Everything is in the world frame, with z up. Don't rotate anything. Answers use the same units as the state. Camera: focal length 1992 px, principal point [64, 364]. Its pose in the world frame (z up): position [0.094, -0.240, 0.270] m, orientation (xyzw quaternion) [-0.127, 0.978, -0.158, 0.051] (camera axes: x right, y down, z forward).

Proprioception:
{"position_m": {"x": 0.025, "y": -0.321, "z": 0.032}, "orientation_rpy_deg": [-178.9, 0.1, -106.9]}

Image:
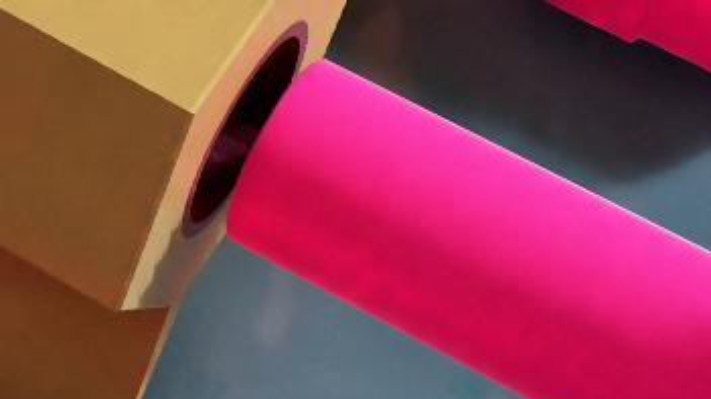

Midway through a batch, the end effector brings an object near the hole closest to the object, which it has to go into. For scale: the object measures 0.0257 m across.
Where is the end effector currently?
{"x": 0.025, "y": -0.321, "z": 0.032}
